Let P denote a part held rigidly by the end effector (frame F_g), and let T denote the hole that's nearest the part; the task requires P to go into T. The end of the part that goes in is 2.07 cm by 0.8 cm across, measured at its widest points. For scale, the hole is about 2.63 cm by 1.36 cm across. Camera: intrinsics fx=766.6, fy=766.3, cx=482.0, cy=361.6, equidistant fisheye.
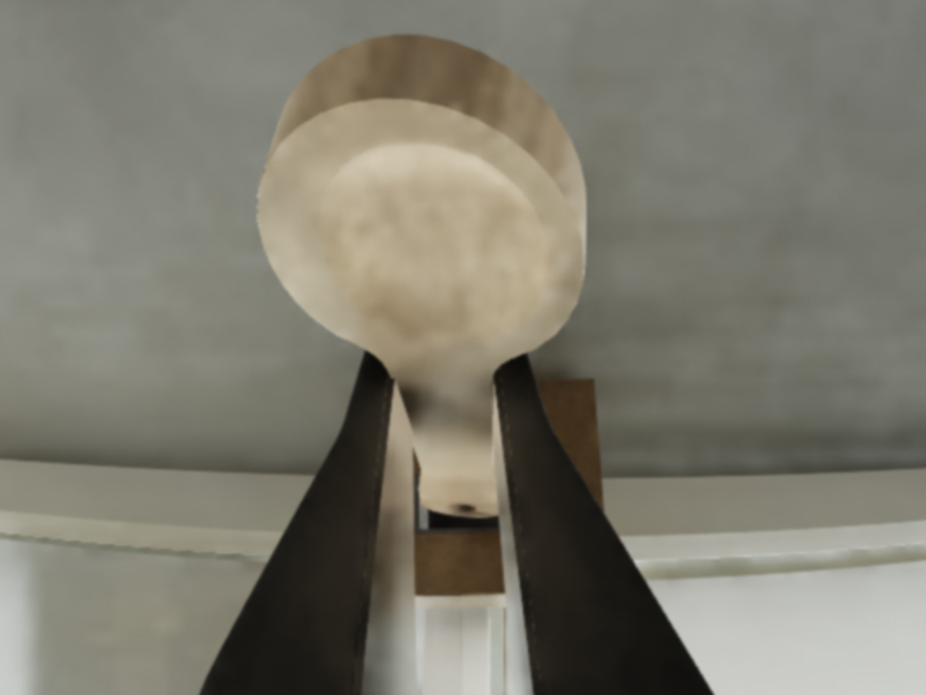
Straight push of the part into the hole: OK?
No. Twist the part 6 degrees anticlockwise, as seen from its tail end. Then guide it straight in.
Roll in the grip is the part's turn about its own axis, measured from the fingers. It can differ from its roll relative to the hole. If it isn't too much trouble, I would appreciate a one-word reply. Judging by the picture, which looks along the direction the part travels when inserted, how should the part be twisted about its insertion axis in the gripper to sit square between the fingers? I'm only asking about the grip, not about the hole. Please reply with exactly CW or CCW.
CCW
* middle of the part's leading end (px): (465, 502)
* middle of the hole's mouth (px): (468, 503)
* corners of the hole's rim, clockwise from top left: (419, 479), (517, 477), (519, 526), (419, 528)
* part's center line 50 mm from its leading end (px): (455, 443)
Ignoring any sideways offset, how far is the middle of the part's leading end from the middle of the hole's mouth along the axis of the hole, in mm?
Unclear when looking along the axis: roughly 0 to 10 mm. A side view would help.
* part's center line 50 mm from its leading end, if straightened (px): (458, 444)
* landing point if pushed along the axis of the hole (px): (466, 506)
